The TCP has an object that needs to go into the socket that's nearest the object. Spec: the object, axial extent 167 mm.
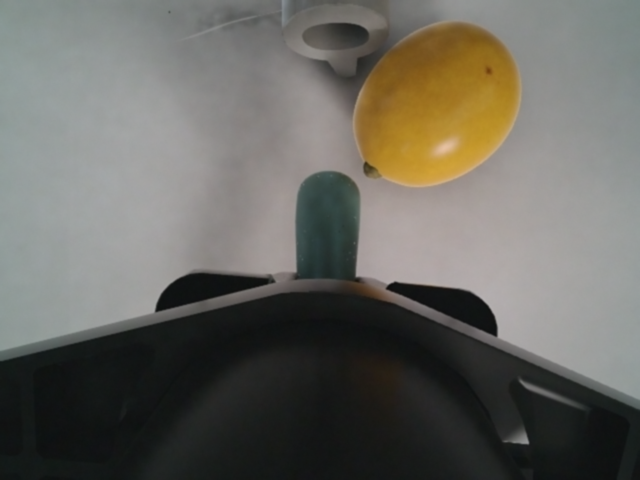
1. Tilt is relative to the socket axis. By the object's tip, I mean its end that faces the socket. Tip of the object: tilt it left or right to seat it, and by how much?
Left by 4°
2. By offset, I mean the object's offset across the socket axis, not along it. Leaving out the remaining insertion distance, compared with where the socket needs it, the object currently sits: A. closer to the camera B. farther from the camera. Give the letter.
A
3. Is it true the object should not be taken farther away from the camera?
No
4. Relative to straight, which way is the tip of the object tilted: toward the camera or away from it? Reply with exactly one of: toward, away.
away
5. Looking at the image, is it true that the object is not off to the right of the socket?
Yes
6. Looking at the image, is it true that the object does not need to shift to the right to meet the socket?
No
